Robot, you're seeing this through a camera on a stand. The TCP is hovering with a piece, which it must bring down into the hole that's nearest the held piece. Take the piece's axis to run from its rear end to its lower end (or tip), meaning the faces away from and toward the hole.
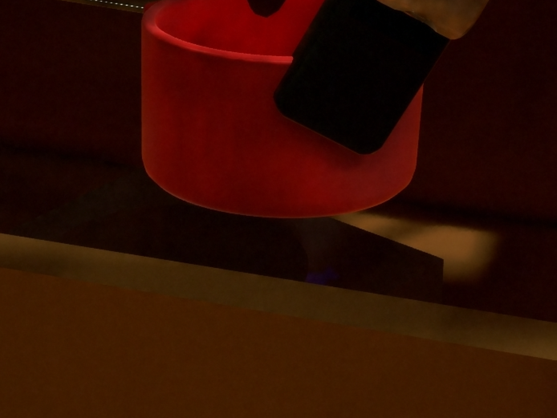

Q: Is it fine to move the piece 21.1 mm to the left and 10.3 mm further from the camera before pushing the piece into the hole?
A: No. Tilt the piece's rear end 3° to the left and 6° nearer to the camera, pivoting on its lower end. Then make that move, and slide it straight in.
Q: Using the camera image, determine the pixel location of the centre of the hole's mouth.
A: (172, 264)
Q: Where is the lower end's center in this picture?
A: (277, 175)
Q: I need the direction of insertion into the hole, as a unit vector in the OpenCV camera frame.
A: [0.03, 0.88, 0.48]
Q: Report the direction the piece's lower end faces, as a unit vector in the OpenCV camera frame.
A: [-0.01, 0.92, 0.39]
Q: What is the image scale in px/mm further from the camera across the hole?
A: 2.3
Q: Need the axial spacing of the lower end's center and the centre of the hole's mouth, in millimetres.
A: 24.5
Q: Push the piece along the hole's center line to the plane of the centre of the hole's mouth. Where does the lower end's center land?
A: (278, 287)
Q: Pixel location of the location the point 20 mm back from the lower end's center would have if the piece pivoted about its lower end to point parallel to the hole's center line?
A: (277, 79)
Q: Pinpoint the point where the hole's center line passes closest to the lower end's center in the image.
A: (169, 155)
